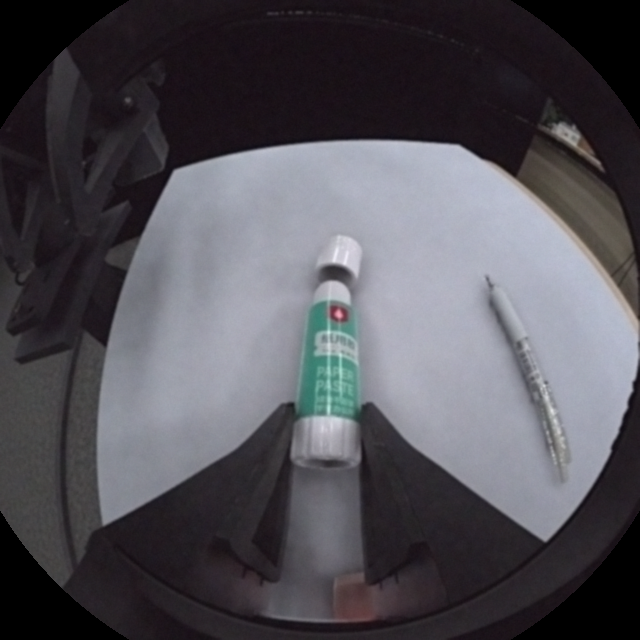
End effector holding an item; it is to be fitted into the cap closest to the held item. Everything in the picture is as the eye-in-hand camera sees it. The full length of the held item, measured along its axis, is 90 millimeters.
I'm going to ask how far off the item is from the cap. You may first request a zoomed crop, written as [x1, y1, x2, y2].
[200, 200, 410, 410]
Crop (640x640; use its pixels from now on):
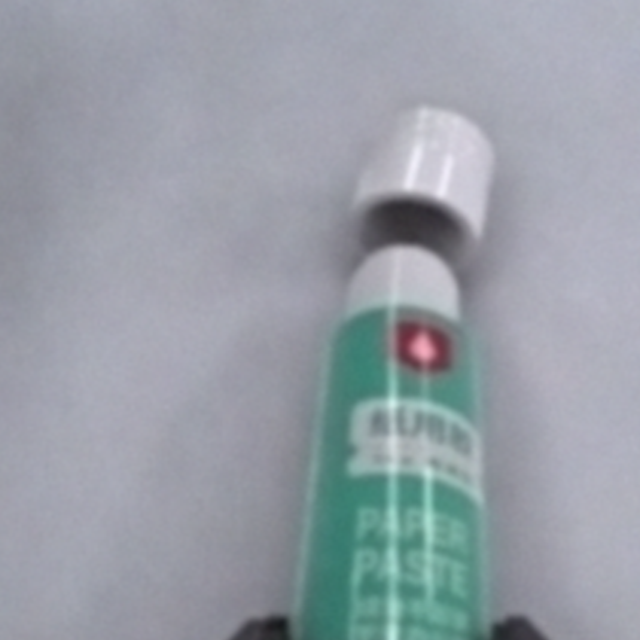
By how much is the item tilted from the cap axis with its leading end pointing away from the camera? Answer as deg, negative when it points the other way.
11
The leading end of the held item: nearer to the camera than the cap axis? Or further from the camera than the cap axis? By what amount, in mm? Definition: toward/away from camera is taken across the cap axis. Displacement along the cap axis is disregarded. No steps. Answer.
1.0 mm further
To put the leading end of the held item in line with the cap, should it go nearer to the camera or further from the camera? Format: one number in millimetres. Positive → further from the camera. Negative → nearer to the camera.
-1.0
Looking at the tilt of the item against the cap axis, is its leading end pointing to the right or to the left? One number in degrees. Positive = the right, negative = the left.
-8
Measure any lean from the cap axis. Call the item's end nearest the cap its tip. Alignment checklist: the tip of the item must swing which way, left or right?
right
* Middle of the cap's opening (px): [411, 239]
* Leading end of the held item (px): [403, 283]
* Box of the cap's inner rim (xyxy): [358, 199, 466, 275]
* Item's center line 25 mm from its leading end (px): [400, 386]
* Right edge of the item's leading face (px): [450, 290]
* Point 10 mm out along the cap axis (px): [401, 278]
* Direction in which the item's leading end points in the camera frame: [0.06, -0.73, 0.68]
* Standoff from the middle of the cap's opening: 10.1 mm
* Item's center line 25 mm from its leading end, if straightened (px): [375, 398]
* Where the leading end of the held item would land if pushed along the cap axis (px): [413, 243]
